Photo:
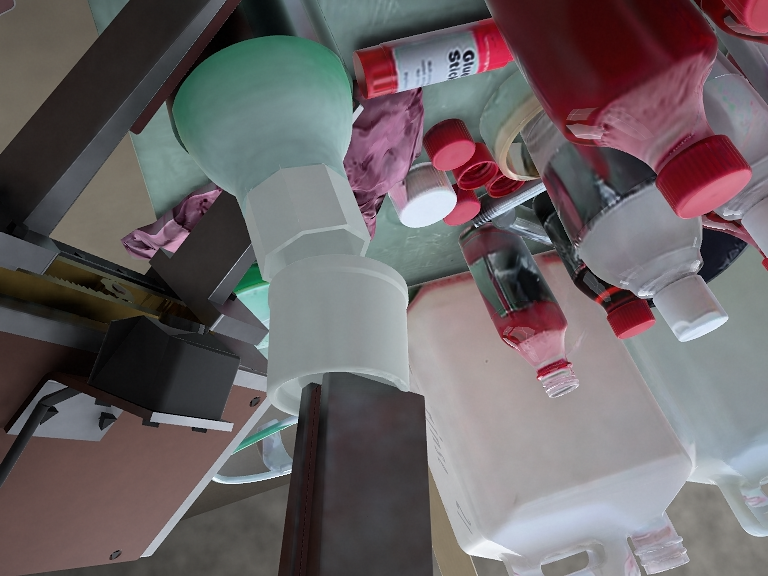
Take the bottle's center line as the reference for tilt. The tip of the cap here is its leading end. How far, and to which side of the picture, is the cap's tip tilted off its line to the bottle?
17° to the right
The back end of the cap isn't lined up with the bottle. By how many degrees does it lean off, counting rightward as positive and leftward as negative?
-17°
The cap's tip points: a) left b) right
b
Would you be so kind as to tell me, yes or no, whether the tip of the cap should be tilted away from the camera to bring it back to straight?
No
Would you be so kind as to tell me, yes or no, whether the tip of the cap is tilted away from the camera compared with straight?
Yes
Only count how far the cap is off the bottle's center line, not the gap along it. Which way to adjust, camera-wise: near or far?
Near.
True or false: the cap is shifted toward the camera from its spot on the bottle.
False
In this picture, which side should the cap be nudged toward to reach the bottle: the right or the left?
It should be nudged toward the left.
